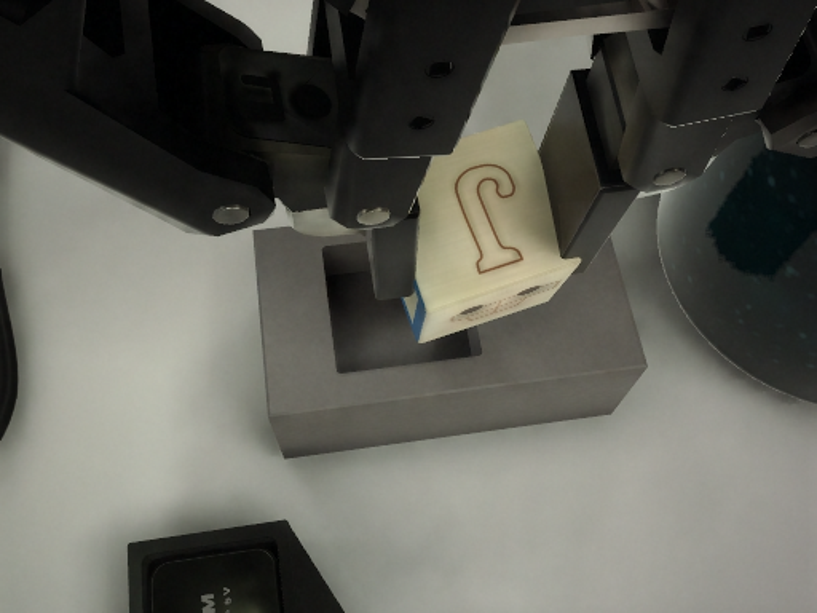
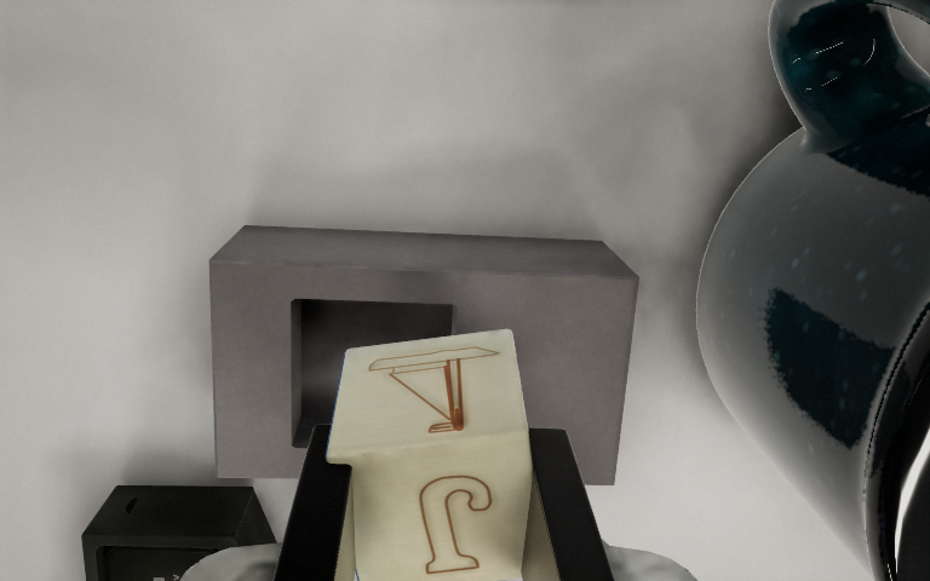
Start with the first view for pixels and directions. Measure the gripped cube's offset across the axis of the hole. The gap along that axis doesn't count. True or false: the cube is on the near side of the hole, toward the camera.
False

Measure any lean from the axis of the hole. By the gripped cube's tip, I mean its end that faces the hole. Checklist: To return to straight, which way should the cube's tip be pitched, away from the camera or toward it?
The tip should be pitched 12° toward the camera.

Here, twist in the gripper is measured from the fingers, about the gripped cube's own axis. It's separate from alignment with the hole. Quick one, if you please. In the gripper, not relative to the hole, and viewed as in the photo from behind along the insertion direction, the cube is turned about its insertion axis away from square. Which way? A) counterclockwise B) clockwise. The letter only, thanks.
A

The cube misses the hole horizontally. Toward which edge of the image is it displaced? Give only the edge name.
right

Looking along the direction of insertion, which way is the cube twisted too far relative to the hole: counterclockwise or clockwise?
counterclockwise

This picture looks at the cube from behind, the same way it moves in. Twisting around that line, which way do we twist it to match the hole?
Clockwise.

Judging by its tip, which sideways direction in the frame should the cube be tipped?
Right

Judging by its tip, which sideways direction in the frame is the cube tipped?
Left
